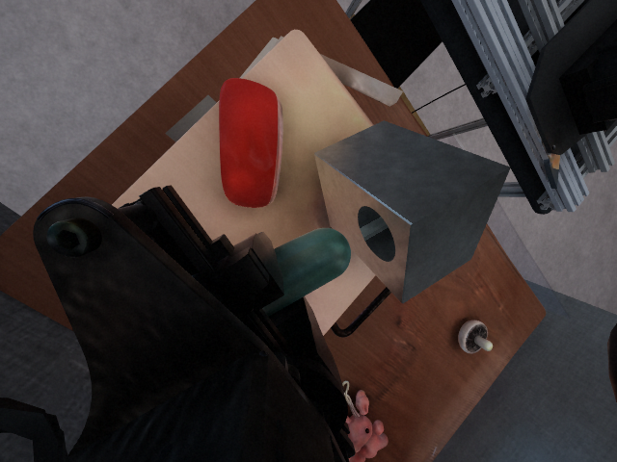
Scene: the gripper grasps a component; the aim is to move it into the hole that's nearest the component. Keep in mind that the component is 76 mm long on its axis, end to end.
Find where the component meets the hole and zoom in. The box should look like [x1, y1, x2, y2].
[230, 140, 430, 340]
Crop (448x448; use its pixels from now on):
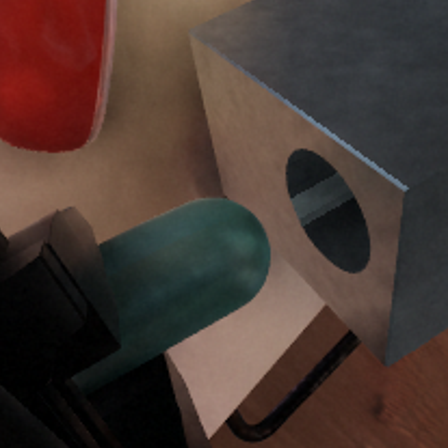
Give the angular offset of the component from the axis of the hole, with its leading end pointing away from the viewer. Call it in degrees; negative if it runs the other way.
-13
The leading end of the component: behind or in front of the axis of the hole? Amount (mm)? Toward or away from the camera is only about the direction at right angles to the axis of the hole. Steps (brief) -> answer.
Leading end at [263, 227], hole at [324, 212]
Gap along the axis ≈ 11.7 mm
Pushed straight in, it lands at [312, 200]
Its miss has a component of 3.8 px away from the viewer
Scale that way ≈ 2.06 px/mm
Offset = 3.8 / 2.06 = 1.8 mm
Final answer: Behind, 1.8 mm
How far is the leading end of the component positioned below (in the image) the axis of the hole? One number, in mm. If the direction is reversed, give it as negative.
-3.3
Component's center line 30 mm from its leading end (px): [130, 299]
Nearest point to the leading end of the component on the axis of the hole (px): [274, 240]
